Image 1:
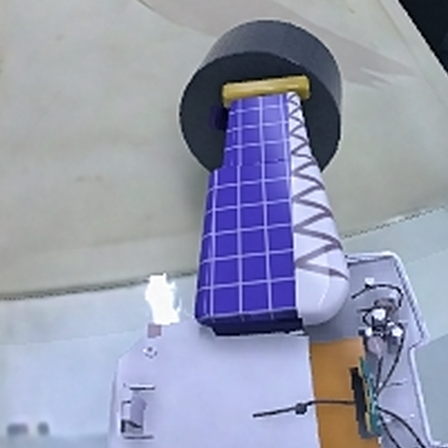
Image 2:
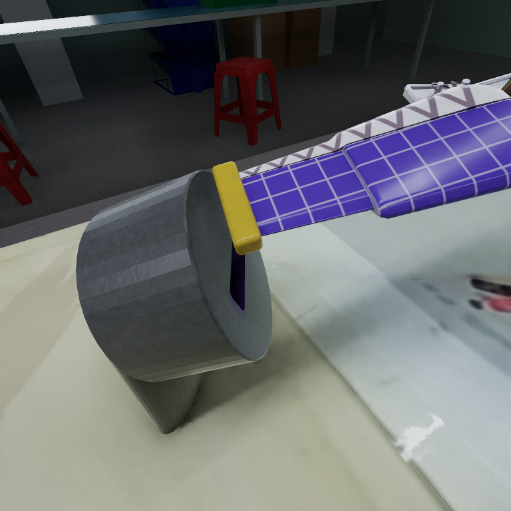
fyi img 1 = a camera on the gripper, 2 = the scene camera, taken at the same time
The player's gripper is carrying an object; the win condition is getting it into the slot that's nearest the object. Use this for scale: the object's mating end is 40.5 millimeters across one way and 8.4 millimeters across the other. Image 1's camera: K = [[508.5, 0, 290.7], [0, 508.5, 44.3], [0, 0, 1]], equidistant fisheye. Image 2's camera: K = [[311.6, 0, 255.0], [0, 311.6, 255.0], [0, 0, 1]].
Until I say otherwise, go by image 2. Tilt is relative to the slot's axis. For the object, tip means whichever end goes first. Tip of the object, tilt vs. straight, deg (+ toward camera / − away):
17°
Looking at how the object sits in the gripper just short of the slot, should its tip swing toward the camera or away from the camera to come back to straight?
Its tip should swing 17° away from the camera.
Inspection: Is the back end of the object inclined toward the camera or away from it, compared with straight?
The back end is inclined 17° away from the camera.
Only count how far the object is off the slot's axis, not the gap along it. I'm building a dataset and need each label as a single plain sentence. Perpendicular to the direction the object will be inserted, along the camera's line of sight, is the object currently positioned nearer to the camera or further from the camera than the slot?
It is positioned nearer to the camera.
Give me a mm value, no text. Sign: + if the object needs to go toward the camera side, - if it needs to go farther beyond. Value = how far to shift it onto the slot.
-18.2
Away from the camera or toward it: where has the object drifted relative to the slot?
Toward it
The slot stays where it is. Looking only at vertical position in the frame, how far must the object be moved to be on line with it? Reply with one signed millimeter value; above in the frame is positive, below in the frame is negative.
-22.3 mm
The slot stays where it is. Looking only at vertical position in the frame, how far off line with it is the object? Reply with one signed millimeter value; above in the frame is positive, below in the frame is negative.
+22.3 mm
